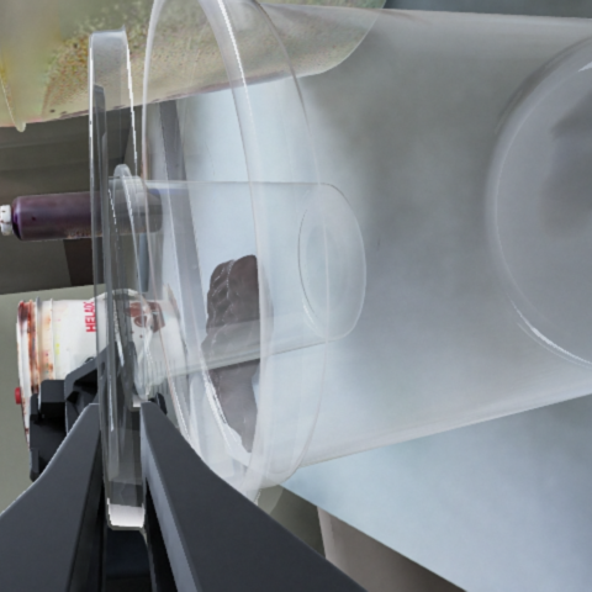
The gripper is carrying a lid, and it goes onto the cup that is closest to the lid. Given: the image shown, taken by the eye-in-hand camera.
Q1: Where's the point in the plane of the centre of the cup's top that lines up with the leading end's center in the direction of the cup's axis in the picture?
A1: (169, 278)
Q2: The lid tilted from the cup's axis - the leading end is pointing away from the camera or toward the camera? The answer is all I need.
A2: toward
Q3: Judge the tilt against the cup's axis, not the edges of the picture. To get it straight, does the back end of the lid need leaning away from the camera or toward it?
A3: Toward the camera
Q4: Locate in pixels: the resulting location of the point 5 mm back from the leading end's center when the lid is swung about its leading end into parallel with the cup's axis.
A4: (111, 284)
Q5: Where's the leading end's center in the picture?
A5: (129, 282)
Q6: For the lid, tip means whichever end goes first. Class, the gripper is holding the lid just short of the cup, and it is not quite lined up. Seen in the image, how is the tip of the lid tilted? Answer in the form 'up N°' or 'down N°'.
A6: down 4.0°
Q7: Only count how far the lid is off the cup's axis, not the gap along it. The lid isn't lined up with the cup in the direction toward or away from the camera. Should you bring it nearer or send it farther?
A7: Nearer
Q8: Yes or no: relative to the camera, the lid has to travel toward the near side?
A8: Yes
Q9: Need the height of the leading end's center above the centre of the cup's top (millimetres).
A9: 10.9
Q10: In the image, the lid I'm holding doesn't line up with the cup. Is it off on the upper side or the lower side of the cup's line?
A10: lower
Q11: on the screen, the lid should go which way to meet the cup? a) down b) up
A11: b
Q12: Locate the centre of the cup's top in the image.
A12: (181, 252)
